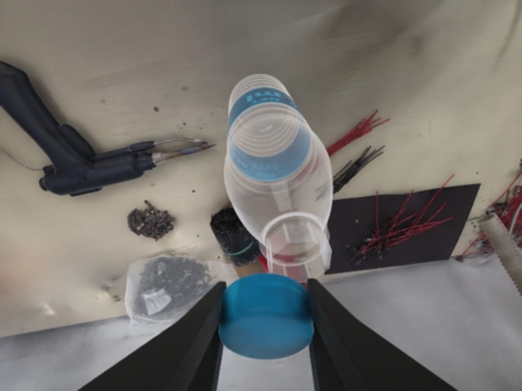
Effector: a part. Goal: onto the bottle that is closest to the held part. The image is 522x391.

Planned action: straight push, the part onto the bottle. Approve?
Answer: No. Tilt the part's back end 5° right, pivoting on its leading end. Shift the part 15.7 mm right and 3.2 mm toward the camera. Then push it straight on.
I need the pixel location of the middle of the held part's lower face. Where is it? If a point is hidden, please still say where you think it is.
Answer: [265, 301]
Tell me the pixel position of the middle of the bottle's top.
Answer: [299, 262]
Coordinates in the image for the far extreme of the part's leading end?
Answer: [271, 324]
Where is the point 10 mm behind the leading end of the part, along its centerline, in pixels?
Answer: [265, 326]
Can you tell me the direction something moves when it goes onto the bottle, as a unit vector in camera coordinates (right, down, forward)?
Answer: [-0.08, -0.56, 0.83]
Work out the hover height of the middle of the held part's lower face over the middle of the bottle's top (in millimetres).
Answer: 12.7 mm
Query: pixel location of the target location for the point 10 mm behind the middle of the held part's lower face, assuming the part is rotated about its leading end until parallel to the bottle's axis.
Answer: [268, 326]
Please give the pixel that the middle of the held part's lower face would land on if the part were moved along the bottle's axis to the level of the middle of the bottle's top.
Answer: [262, 274]
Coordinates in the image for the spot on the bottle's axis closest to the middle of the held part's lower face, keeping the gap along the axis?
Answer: [306, 288]
